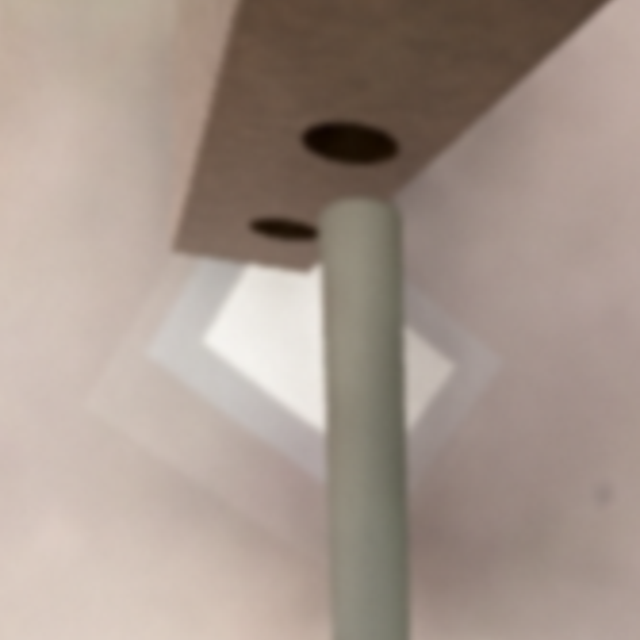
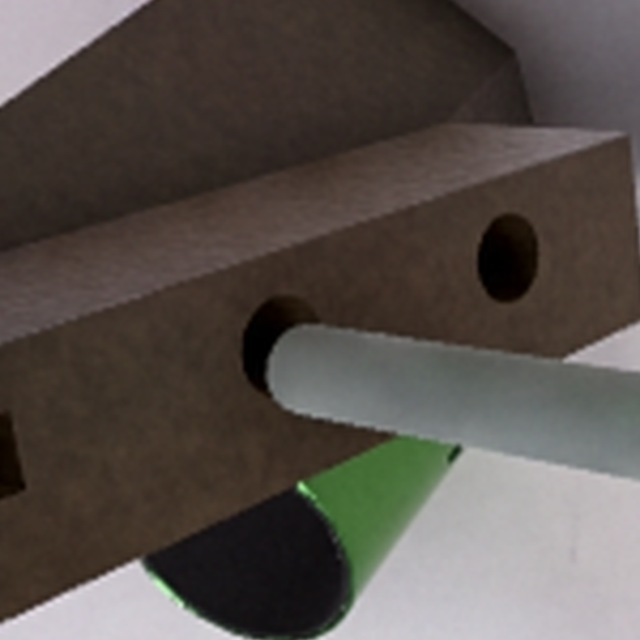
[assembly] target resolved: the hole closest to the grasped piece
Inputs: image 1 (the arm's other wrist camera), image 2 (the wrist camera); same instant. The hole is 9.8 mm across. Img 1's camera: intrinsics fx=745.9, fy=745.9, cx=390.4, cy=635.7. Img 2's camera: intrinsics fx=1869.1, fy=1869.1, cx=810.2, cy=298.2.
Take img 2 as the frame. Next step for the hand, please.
Swing the grasped piece's tail end 8 deg farther from the camera, pivoting on its leading end. Shift the grasped piece 1.7 mm up in the image and 4.1 mm farther from the camera. Then guide it straight in.
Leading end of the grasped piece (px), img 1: (360, 214)
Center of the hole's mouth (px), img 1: (350, 144)
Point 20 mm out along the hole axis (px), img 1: (338, 357)
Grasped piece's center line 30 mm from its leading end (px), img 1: (368, 530)
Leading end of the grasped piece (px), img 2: (302, 368)
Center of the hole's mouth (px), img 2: (283, 346)
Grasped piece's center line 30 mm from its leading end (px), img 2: (522, 406)
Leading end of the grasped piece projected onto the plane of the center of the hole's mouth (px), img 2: (245, 359)
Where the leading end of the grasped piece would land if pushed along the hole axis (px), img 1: (365, 127)
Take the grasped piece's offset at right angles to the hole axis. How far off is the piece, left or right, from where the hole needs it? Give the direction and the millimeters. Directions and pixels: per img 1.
1.3 mm right
